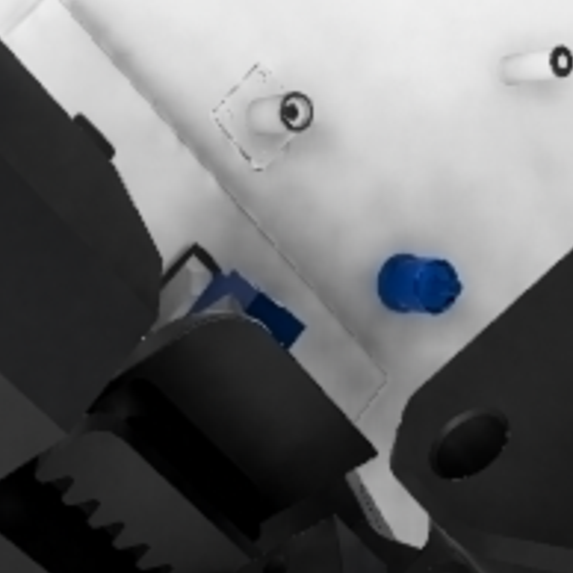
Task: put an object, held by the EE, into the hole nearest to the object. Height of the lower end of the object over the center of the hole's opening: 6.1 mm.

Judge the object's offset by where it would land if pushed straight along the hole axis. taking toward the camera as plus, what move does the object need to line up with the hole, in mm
+4.0 mm
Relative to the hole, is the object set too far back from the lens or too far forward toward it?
Too far back from the lens, 4.0 mm.
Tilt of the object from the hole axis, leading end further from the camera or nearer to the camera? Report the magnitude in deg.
7.2 deg further
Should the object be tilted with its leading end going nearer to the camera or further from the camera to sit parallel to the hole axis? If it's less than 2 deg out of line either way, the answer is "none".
Nearer
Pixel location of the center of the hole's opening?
(181, 300)
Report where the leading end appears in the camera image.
(210, 312)
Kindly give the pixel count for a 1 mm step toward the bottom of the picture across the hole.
4.7
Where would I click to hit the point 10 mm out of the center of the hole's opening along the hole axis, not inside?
(202, 304)
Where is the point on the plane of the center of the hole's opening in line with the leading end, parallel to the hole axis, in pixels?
(197, 309)
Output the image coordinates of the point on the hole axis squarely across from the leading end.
(194, 303)
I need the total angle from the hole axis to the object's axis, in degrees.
15.7
